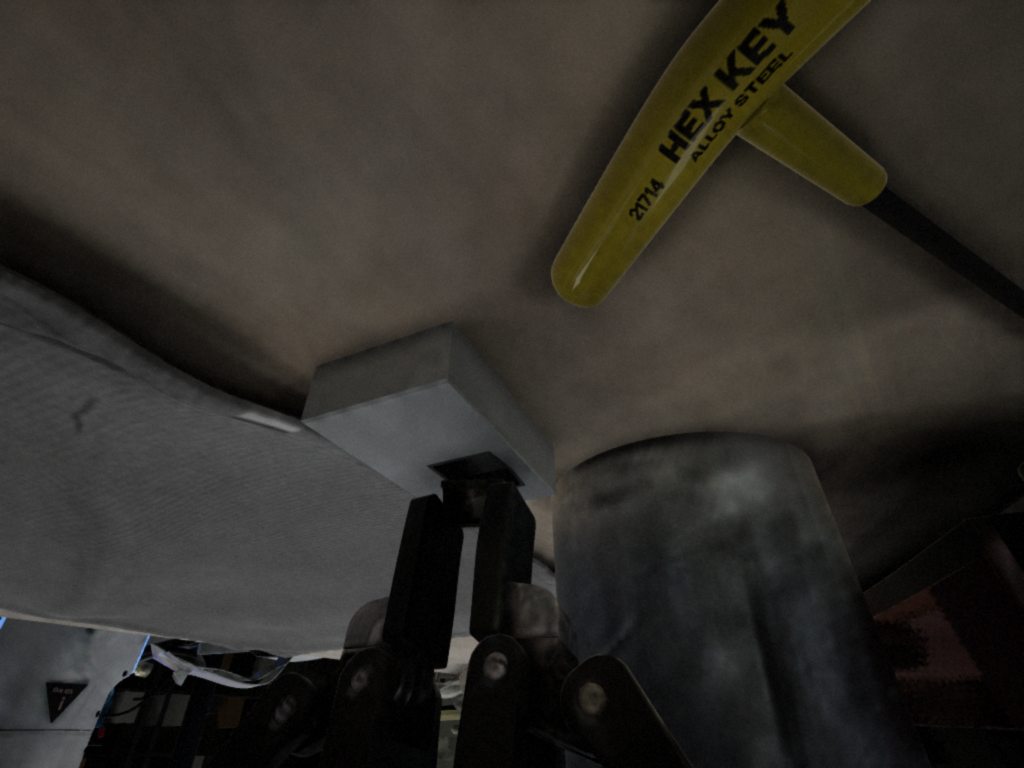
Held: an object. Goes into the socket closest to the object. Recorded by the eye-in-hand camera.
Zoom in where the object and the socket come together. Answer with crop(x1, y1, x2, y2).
crop(350, 390, 540, 580)
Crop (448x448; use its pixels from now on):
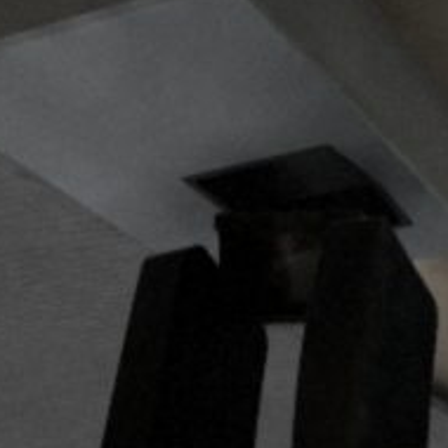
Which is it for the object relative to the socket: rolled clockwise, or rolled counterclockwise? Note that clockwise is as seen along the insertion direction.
clockwise
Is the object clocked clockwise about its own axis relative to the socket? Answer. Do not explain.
yes
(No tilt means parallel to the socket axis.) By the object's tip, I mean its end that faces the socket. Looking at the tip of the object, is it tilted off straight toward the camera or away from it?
Toward
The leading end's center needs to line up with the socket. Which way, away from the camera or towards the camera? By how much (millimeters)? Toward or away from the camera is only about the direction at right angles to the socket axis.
away, 3.5 mm
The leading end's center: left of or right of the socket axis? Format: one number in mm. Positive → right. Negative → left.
0.2
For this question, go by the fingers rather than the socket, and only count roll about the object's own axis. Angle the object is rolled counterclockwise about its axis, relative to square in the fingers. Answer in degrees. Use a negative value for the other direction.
-15
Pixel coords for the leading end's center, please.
[305, 234]
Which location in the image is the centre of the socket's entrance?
[305, 202]
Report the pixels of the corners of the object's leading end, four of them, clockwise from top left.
[213, 211], [369, 208], [385, 255], [249, 257]
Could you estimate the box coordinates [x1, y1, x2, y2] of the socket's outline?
[192, 149, 409, 248]
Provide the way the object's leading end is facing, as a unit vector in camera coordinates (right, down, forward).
[0.01, -0.89, 0.45]
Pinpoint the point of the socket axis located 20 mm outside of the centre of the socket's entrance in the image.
[299, 362]
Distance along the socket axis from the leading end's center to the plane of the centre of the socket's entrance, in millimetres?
5.9 mm
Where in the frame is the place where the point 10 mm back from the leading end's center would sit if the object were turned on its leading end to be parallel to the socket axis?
[302, 316]
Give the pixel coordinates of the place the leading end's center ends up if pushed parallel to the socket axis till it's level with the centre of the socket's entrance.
[306, 189]
